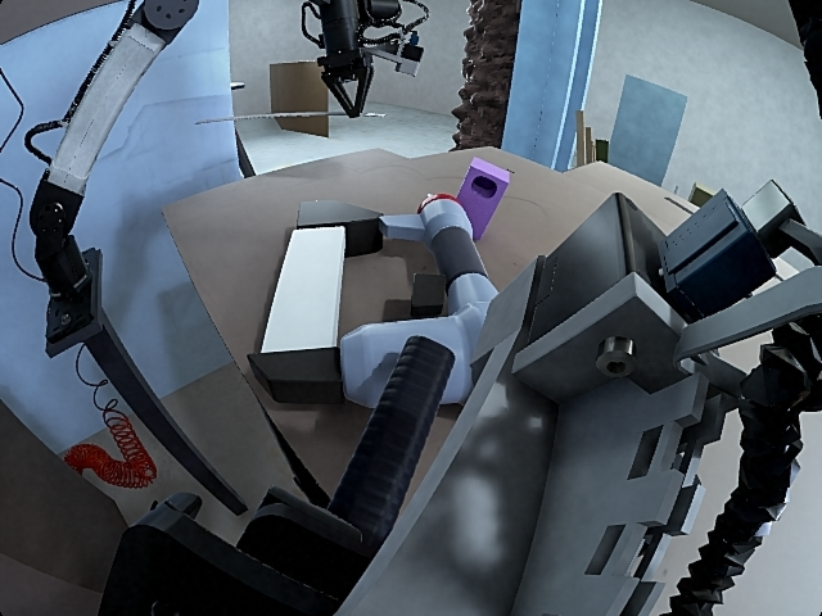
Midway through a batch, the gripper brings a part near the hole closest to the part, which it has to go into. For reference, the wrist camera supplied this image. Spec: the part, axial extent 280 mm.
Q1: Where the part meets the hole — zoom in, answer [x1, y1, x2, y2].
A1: [150, 100, 620, 570]
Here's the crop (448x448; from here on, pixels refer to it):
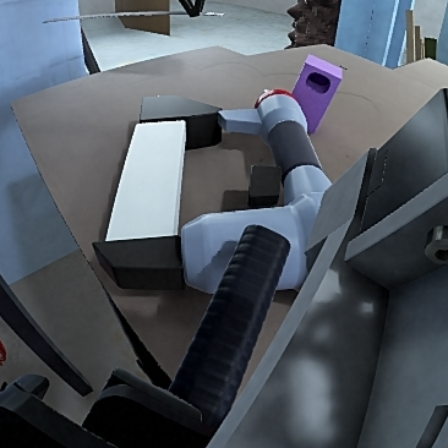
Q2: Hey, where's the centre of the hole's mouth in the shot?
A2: [318, 83]
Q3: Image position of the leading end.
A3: [266, 239]
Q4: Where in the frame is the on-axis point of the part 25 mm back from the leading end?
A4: [253, 272]
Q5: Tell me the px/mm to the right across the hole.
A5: 0.8
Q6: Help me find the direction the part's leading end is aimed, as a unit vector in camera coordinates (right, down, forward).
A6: [0.32, -0.63, 0.71]
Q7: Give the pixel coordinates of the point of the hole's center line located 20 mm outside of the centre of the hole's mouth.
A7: [316, 88]
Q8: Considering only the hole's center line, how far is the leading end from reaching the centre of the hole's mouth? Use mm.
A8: Hard to tell at this size: roughly 258 to 303 mm. A closer look would help.
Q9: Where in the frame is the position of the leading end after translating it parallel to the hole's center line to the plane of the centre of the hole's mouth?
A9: [311, 80]
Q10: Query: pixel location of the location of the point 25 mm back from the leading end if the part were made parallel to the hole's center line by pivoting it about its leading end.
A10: [256, 272]
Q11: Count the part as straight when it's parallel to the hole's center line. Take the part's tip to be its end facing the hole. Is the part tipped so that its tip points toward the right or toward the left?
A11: Its tip points toward the right.
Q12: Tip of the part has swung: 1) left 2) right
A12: 2
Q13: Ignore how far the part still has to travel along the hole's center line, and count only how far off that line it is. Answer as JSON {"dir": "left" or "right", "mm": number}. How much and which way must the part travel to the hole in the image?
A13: {"dir": "right", "mm": 8.9}
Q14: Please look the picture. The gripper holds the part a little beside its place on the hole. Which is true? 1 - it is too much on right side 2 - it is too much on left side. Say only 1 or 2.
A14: 2
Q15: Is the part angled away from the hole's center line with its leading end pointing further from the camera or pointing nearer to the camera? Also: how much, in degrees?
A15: 2 degrees nearer
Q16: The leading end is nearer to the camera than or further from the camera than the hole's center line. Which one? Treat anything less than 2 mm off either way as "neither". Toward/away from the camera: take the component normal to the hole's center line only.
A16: neither
